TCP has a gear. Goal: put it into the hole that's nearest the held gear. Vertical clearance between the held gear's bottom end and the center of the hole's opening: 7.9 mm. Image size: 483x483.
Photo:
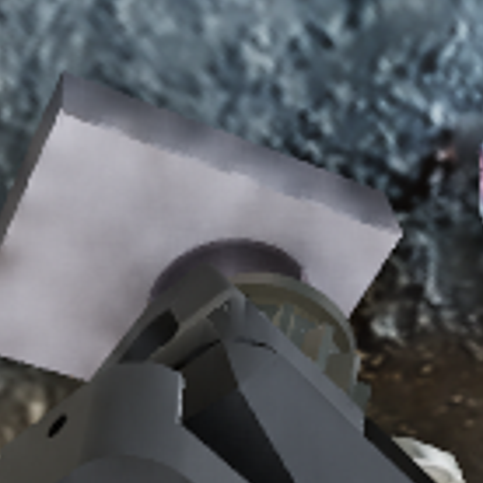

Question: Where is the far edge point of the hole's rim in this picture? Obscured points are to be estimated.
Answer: (244, 369)

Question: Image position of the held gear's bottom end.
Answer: (272, 336)

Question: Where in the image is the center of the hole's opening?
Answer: (230, 308)

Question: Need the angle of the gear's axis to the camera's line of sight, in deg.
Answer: 45°

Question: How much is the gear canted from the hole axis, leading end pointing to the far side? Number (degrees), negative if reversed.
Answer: -1

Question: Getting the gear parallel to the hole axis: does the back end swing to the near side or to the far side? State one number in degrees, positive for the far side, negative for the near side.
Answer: -1

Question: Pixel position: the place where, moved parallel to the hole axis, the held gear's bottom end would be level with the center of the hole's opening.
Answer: (266, 309)

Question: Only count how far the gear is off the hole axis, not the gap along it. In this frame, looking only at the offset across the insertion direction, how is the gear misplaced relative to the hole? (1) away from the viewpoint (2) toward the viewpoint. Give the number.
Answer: 1

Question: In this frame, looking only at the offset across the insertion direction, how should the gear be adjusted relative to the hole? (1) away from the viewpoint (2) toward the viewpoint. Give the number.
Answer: 2

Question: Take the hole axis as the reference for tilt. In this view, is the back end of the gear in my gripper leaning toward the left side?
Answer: Yes

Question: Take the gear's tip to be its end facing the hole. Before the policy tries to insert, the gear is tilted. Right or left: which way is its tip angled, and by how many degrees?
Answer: Right, 22 degrees
